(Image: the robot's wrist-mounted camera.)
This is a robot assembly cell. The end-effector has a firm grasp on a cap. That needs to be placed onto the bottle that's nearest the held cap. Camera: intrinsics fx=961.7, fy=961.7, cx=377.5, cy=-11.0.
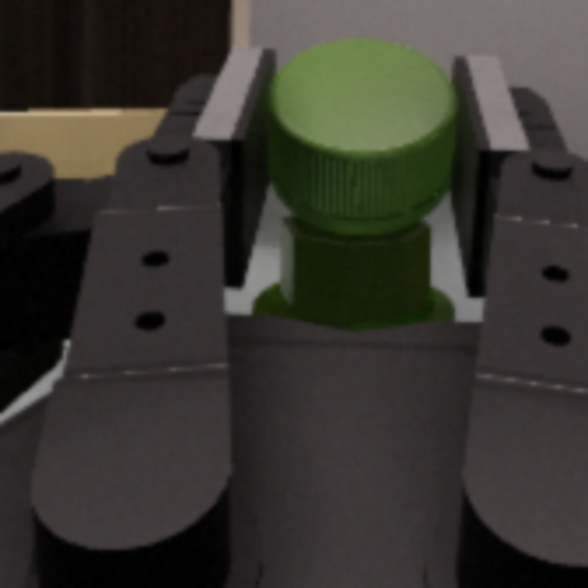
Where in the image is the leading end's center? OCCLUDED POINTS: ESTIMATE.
(360, 165)

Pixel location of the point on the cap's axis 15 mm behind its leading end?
(362, 95)

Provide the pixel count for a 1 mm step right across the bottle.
6.0

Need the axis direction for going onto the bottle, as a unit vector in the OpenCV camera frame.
[-0.02, 1.00, 0.05]

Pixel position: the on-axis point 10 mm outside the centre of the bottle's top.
(357, 162)

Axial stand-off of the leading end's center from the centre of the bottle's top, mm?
9.6 mm

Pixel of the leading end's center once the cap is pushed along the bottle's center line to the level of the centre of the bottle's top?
(359, 222)

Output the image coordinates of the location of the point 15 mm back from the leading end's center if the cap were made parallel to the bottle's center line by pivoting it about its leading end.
(362, 75)

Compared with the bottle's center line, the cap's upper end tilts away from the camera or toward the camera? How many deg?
Toward, 30.6 degrees

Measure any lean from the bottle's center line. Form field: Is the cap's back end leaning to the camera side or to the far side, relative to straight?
The back end leans 30.6° to the camera side.
